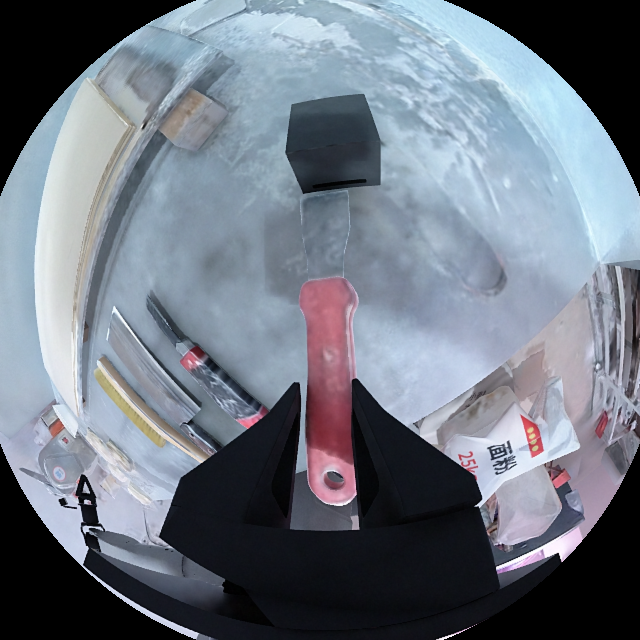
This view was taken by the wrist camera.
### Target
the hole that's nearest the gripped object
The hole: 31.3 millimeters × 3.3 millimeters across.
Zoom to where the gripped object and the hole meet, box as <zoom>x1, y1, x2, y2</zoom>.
<zoom>190, 150, 430, 390</zoom>
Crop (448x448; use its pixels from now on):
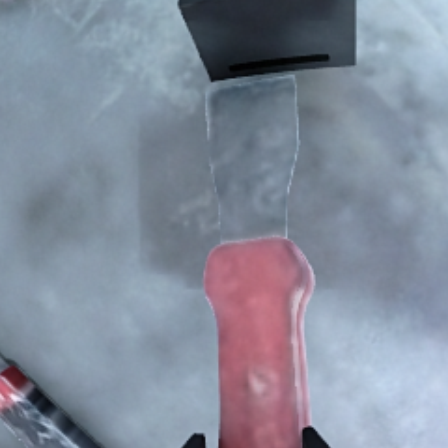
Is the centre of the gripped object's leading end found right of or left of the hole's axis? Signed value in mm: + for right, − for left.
-10
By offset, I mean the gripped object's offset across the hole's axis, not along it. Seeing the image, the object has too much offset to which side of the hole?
The left
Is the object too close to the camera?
No.
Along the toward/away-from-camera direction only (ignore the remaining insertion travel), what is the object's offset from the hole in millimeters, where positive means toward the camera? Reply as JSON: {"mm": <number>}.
{"mm": -6}
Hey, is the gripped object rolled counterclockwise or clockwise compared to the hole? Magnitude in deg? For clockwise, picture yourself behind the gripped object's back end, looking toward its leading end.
6.5° counterclockwise
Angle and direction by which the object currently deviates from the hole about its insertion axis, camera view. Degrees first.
6.5° counterclockwise
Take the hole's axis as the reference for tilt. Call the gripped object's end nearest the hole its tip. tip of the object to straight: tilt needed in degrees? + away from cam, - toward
+2.5°
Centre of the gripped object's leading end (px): [249, 82]
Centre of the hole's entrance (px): [278, 62]
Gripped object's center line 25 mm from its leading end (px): [252, 148]
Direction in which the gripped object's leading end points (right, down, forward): [-0.03, -0.99, 0.15]
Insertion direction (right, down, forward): [-0.02, -0.98, 0.19]
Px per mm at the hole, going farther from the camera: 2.1
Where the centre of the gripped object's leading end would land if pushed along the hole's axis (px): [248, 75]
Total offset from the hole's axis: 11 mm
